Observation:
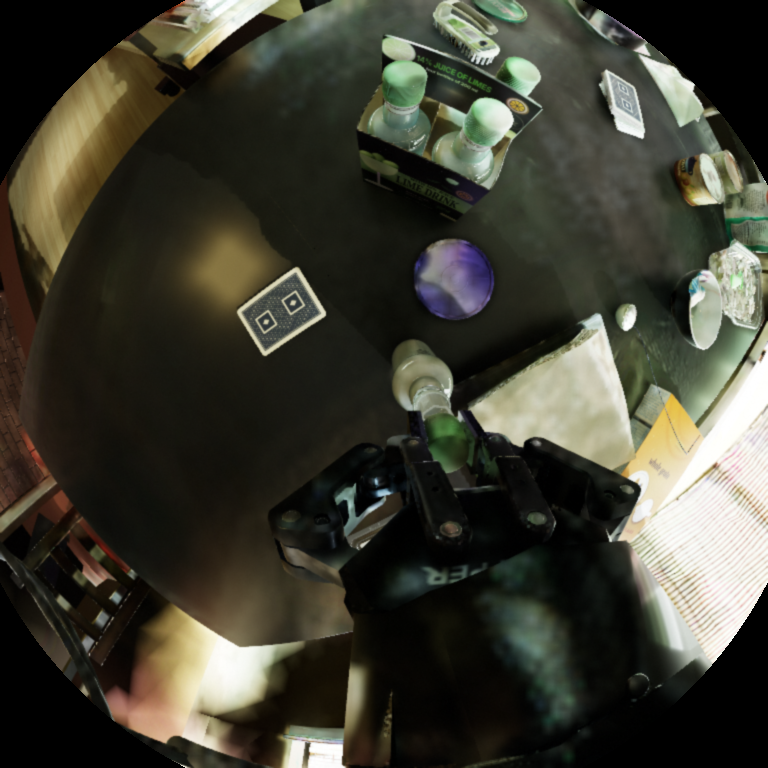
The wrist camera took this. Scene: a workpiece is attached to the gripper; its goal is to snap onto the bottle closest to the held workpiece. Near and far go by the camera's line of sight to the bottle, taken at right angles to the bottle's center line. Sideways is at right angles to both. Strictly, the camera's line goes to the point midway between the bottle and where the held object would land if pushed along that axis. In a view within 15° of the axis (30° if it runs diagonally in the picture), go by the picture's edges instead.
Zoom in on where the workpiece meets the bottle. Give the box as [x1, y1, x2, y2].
[380, 370, 480, 470]
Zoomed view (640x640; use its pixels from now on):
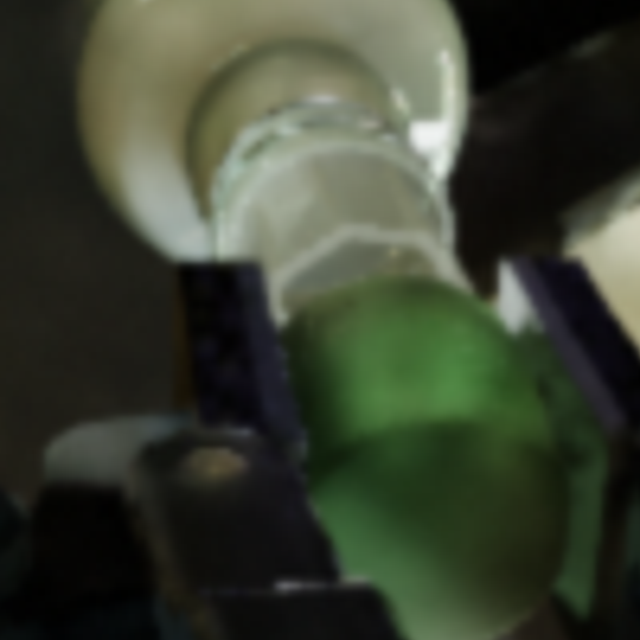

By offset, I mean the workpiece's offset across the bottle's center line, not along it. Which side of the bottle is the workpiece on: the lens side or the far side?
the far side

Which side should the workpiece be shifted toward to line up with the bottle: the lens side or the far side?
the lens side

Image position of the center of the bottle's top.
[366, 326]

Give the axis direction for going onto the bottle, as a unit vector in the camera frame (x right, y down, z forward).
[0.00, -0.31, 0.95]

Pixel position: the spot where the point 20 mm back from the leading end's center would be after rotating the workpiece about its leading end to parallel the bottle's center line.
[429, 506]

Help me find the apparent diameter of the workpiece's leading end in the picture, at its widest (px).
279 px

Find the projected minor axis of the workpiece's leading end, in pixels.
228 px

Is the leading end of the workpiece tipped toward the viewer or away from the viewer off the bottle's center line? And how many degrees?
Toward, 5°

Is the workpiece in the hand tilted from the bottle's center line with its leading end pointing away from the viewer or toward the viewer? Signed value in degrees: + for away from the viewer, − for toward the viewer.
-5

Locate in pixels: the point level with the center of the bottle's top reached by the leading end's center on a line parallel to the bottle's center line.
[377, 371]

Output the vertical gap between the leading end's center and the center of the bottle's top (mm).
4.6 mm

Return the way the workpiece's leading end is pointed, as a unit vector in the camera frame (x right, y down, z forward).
[0.02, -0.41, 0.91]

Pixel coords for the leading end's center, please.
[386, 394]
